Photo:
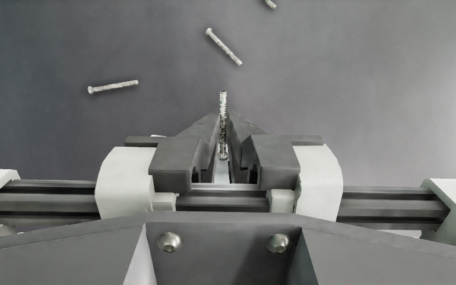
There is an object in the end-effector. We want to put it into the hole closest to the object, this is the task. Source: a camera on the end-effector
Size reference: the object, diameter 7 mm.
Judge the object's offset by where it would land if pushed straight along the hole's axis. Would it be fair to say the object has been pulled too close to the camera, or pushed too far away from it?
pulled
